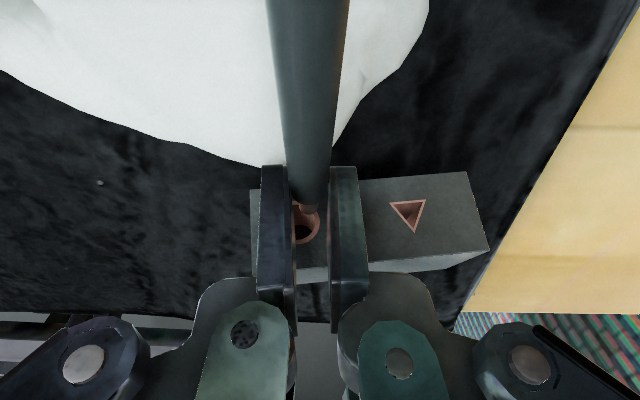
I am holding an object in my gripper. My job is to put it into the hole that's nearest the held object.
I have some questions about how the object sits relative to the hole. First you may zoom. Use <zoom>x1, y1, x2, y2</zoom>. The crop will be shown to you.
<zoom>250, 130, 390, 270</zoom>
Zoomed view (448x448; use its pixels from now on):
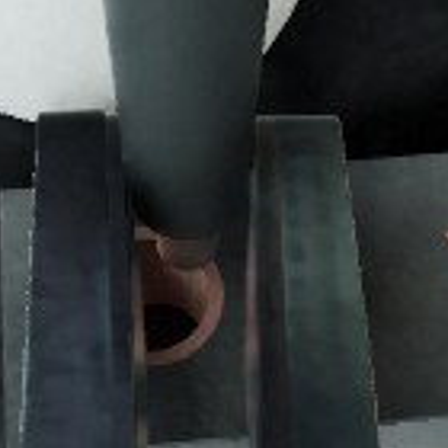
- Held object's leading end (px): (187, 241)
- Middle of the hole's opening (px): (149, 294)
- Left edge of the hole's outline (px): (90, 298)
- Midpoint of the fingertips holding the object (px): (204, 188)
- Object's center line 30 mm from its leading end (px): (186, 83)
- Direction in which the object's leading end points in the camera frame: [-0.03, 0.38, 0.92]
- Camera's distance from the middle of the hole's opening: 9.7 cm
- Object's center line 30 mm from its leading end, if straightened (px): (185, 90)
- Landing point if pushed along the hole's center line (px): (187, 244)
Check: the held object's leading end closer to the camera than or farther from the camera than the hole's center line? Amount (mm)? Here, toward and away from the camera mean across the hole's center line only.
Farther, 4.8 mm
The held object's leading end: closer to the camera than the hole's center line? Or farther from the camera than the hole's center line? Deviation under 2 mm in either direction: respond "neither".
Farther
